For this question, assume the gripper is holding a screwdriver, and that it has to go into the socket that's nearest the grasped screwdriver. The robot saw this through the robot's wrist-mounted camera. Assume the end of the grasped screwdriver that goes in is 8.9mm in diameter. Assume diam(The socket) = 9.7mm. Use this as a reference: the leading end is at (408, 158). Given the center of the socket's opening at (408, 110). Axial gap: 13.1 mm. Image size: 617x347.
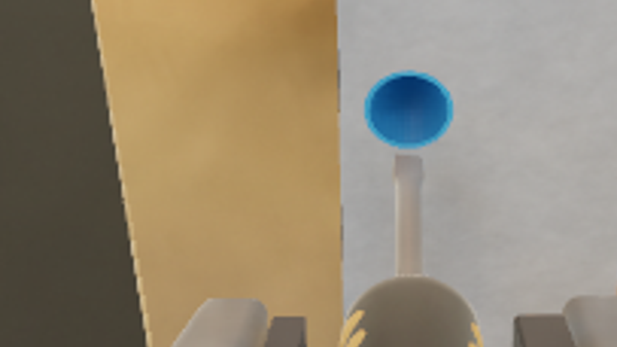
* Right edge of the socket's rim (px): (448, 110)
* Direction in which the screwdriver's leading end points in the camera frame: [0.01, -0.53, 0.85]
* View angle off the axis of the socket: 32°
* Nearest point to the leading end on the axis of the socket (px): (408, 172)
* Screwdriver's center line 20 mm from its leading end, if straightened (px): (407, 265)
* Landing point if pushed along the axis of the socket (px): (408, 96)

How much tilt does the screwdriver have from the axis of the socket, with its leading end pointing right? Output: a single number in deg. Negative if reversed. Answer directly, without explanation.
-1

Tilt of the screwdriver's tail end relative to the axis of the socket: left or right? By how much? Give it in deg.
1° right

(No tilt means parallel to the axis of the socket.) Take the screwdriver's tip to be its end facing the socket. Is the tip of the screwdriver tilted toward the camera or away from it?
away

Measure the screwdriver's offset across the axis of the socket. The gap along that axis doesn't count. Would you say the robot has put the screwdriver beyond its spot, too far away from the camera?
No

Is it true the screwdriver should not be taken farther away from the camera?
No
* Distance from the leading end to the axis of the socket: 2.0 mm
